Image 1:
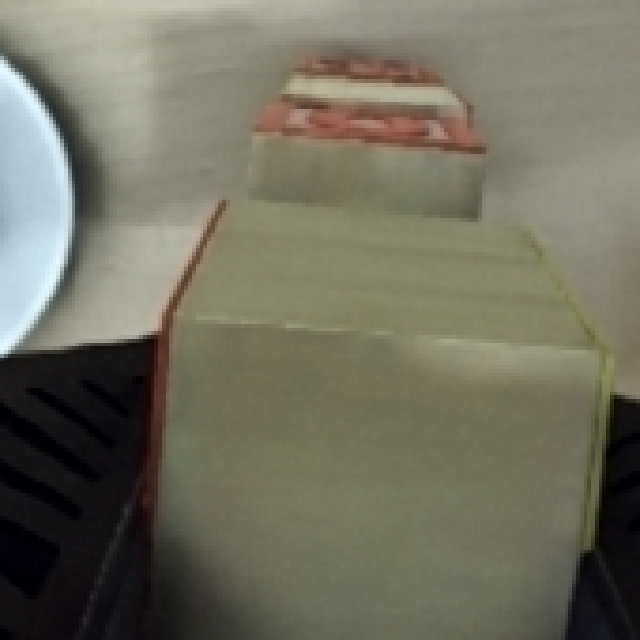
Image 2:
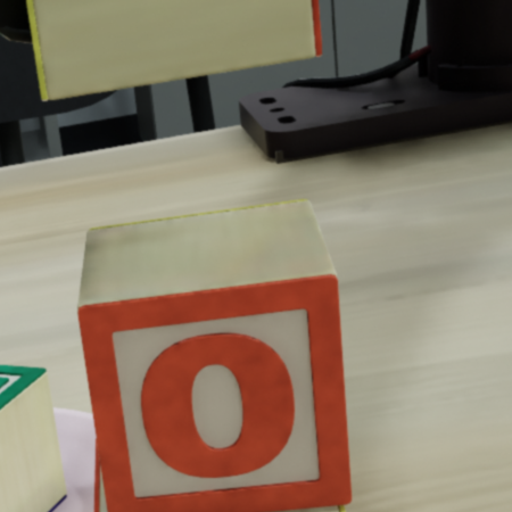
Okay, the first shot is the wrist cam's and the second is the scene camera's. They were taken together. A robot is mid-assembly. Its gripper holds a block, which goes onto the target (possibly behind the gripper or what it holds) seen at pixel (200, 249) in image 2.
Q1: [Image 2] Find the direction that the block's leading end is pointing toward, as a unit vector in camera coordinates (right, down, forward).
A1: [0.18, 0.91, 0.38]
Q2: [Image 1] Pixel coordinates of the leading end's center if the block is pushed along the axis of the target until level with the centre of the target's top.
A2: (358, 283)
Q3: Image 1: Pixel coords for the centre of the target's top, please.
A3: (359, 257)
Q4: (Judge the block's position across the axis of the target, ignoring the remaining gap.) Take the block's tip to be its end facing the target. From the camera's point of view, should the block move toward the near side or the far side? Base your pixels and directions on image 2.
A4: Toward the near side.
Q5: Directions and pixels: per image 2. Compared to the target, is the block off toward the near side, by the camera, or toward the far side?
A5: Toward the far side, 3 mm.
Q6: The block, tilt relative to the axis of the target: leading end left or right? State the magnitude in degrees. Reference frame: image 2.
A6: 0 degrees
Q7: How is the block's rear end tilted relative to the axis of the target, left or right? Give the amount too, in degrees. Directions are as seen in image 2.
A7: 0 degrees
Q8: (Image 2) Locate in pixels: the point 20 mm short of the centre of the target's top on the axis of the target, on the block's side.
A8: (182, 84)
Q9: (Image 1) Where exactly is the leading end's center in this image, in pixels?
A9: (360, 354)
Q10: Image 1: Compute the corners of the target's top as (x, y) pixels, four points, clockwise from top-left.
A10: (252, 124), (488, 146), (464, 389), (229, 368)
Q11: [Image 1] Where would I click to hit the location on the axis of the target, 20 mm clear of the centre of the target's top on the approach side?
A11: (361, 314)
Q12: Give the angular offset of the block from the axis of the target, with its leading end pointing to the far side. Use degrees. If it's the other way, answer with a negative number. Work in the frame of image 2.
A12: -3
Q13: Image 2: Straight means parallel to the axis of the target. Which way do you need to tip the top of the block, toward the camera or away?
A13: toward
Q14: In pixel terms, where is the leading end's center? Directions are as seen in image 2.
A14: (178, 60)
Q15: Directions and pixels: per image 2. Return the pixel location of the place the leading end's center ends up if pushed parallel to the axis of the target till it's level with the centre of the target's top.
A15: (198, 241)
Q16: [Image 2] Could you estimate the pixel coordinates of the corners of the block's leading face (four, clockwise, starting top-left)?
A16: (59, 62), (298, 22), (323, 56), (41, 102)
